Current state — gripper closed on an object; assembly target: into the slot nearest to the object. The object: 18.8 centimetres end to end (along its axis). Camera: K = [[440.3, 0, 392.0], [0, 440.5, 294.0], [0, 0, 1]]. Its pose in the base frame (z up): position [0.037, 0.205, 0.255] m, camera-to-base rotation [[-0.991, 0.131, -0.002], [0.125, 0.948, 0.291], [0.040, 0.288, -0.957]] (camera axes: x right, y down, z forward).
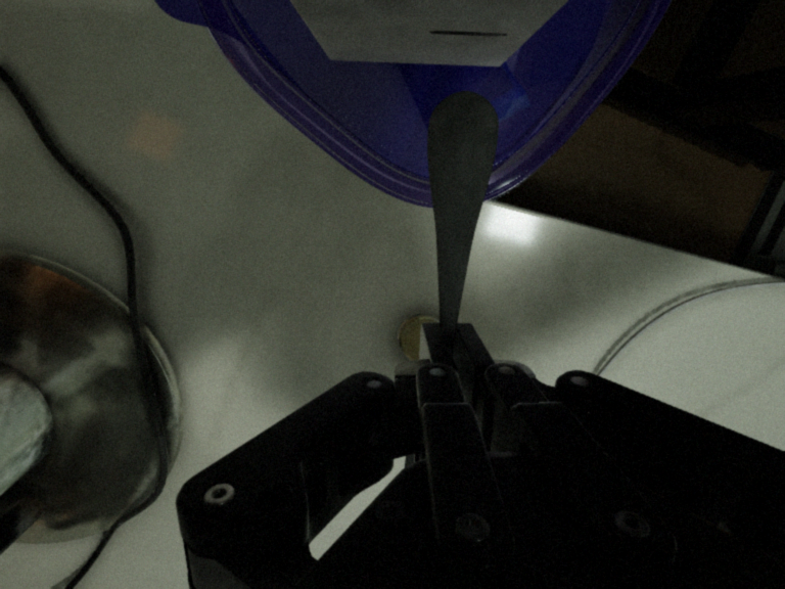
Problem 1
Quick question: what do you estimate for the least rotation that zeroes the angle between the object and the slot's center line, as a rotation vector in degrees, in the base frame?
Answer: [4, -1, -1]
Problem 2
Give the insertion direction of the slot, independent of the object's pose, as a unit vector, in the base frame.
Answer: [-0.16, -0.99, 0.00]
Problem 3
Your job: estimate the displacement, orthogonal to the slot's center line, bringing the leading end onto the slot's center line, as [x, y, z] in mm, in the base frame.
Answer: [-0.2, 0.0, -5.4]
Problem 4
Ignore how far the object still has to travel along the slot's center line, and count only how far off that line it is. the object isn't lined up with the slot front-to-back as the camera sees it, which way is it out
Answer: forward, toward the camera
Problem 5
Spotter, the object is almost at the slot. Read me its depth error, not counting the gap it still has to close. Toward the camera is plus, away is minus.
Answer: +5 mm
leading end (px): (466, 90)
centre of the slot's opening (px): (468, 33)
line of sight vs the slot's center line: 76°
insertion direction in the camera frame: [0.04, -0.96, -0.29]
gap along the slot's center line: 17 mm
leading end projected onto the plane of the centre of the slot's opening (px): (471, 28)
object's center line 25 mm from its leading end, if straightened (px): (459, 175)
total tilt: 4°
